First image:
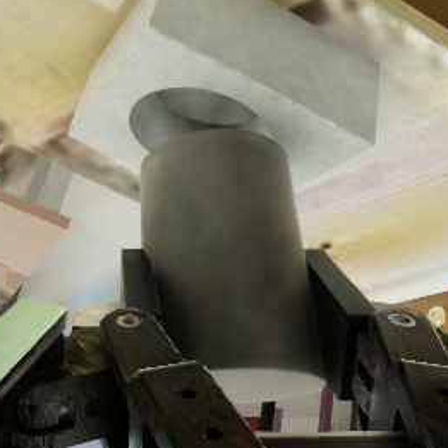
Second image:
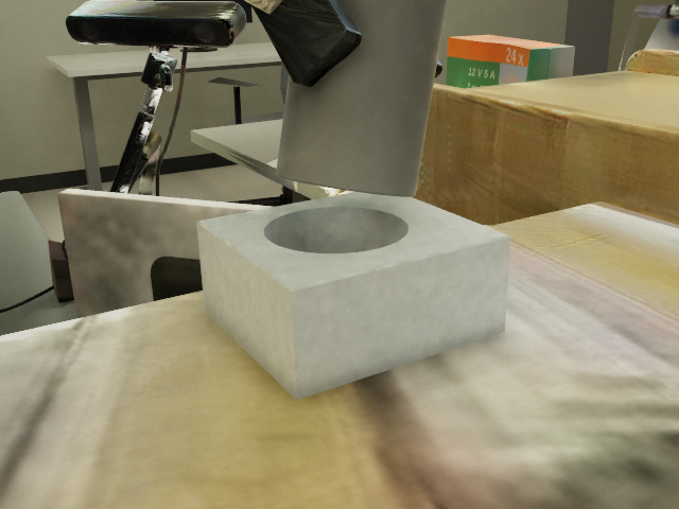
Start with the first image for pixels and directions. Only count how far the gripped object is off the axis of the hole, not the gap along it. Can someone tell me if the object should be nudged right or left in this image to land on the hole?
It should be nudged left.
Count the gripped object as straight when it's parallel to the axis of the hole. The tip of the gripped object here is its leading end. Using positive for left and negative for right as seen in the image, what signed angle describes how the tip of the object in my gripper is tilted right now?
15°
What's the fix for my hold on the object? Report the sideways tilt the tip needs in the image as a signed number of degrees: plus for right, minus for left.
15°
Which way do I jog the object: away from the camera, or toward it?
away
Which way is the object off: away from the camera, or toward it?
toward
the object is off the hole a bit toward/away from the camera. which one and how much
toward, 1.1 mm
